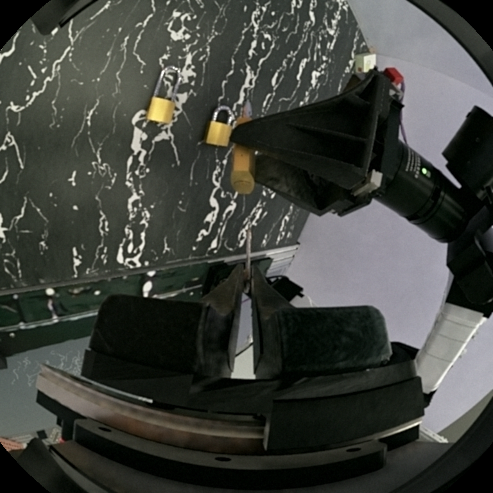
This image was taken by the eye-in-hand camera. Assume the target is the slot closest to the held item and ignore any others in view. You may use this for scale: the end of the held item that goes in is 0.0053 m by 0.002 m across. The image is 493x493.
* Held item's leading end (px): (249, 229)
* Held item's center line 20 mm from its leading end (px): (247, 260)
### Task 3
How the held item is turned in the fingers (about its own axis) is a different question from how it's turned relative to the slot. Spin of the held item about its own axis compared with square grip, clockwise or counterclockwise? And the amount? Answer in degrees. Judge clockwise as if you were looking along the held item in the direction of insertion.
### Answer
Hard to tell from this view: probably between 20 degrees clockwise and 38 degrees counterclockwise. I'd look again from closer, or from another side.
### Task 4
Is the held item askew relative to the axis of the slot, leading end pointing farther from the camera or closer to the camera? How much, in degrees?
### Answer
7 degrees closer
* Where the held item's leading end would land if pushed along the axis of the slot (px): (251, 183)
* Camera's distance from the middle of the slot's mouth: 15.0 cm
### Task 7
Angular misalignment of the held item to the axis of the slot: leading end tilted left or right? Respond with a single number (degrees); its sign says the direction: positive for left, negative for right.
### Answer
0
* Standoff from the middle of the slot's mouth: 31.4 mm
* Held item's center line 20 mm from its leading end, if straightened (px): (247, 260)
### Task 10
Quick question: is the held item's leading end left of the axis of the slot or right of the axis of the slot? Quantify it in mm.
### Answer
6.0 mm right
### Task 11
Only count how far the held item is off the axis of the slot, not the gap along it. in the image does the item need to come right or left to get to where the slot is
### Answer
left
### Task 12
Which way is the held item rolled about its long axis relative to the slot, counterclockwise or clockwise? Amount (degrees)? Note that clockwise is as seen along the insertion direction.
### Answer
Hard to tell from this view: somewhere between 34 degrees clockwise and 23 degrees counterclockwise. I'd look again from closer, or from another side.
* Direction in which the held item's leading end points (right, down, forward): [0.04, -1.00, -0.08]
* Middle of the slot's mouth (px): (242, 184)
